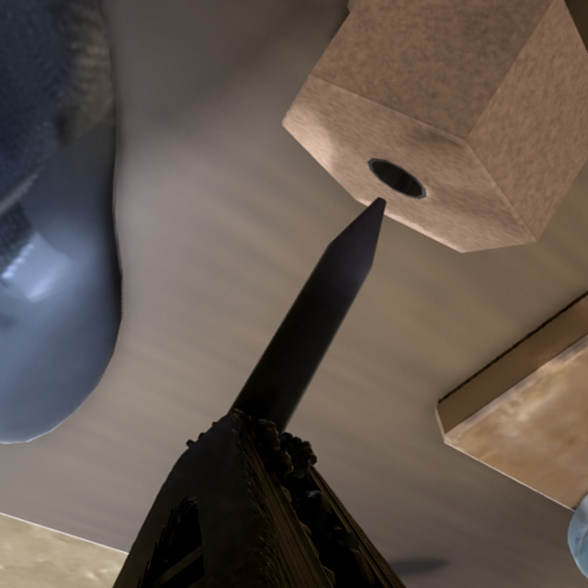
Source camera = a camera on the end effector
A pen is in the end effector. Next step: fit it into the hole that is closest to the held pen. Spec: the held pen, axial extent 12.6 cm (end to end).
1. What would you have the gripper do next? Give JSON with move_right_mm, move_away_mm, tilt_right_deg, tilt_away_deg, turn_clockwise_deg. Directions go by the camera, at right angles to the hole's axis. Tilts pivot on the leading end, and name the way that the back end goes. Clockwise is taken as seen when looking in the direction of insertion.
{"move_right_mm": 0.2, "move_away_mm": 2.5, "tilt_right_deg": -3, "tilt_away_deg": 8, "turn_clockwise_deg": 0}

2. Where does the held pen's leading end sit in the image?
(381, 200)

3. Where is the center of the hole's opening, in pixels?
(396, 179)

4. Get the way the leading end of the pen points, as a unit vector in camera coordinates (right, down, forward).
[0.49, -0.84, 0.23]

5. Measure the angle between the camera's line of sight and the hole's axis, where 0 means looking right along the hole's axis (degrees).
70 degrees

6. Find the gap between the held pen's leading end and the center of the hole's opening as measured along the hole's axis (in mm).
5.8 mm

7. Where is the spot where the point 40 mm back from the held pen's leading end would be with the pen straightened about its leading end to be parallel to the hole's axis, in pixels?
(264, 384)

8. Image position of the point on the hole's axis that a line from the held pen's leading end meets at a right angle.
(380, 204)

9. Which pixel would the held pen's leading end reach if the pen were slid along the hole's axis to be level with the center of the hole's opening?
(398, 174)
